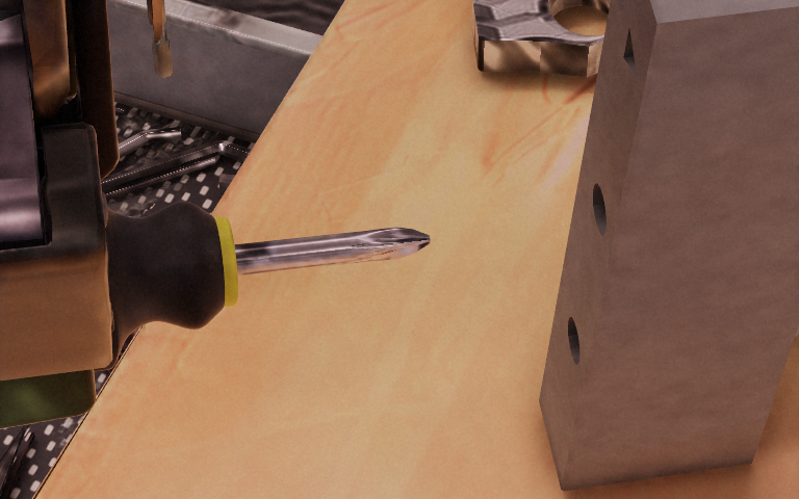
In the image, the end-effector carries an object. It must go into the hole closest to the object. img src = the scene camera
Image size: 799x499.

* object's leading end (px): (429, 239)
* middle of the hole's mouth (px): (599, 209)
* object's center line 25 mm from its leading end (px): (297, 253)
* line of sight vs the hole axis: 77.3°
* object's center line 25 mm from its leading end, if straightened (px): (297, 256)
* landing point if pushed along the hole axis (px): (597, 217)
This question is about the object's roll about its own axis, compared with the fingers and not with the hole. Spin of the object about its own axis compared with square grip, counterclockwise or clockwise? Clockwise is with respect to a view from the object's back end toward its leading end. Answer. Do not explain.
clockwise
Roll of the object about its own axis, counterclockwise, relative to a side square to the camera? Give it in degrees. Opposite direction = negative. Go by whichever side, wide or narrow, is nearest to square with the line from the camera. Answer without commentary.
+34.4
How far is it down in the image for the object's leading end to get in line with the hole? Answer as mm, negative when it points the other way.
-1.4
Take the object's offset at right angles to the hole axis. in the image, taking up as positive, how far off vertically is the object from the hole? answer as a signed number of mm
-1.4 mm
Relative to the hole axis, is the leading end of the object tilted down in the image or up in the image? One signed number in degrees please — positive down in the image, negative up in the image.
+1.4
